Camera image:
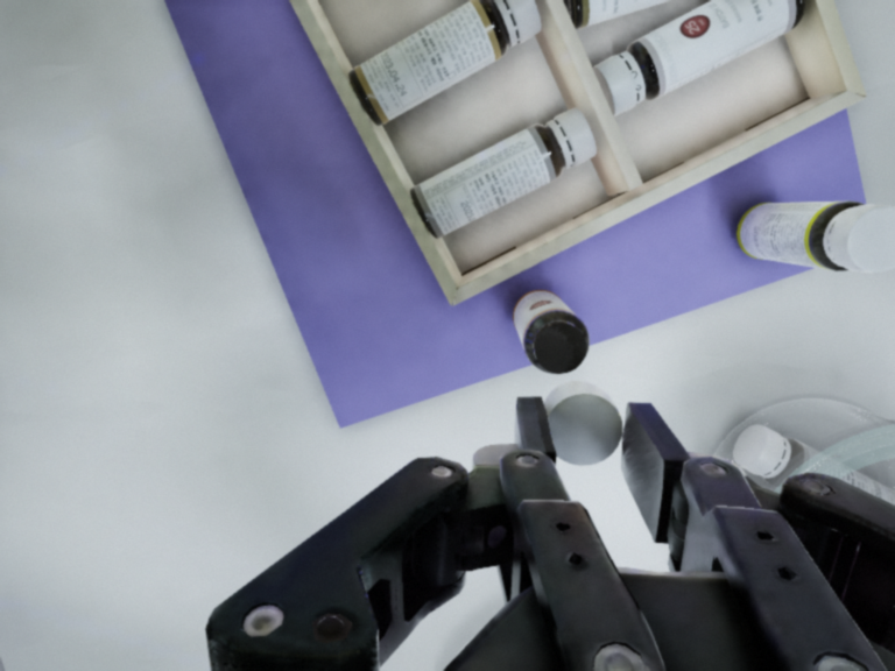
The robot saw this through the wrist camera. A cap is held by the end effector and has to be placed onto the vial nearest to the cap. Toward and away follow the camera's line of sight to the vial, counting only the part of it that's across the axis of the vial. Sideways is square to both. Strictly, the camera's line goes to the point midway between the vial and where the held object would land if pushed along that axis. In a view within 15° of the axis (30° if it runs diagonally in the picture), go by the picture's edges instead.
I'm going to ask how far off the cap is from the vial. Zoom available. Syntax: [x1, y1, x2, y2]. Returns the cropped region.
[460, 270, 680, 490]
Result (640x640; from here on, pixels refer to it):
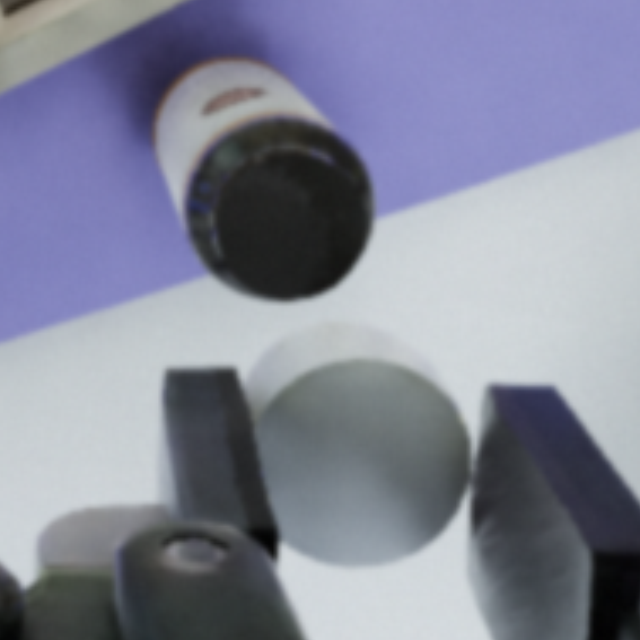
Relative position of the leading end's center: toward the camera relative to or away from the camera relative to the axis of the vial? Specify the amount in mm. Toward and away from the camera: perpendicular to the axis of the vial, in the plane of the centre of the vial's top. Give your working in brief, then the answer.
Leading end at (337, 417), vial at (291, 228)
Gap along the axis ≈ 35.0 mm
Pushed straight on, it lands at (287, 319)
Its miss has a component of 78.6 px away from the camera
Scale that way ≈ 7.94 px/mm
Offset = 78.6 / 7.94 = 9.9 mm
=> away, 9.9 mm
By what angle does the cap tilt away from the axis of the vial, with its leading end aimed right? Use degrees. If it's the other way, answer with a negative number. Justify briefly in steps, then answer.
Leading end at (337, 417)
10 mm back along its center line: (353, 452)
If it were straight, that would be at (355, 453)
The difference has a component of 1.7 px left
At about 10.49 px/mm, that's 1.7 / 10.49 = 0.2 mm
Its rear end leans asin(0.2 / 10) = 1° that way, so its leading end points right
=> +1
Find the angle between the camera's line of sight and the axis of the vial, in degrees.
16°
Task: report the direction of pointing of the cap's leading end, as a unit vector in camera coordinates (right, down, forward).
[0.07, -0.20, 0.98]
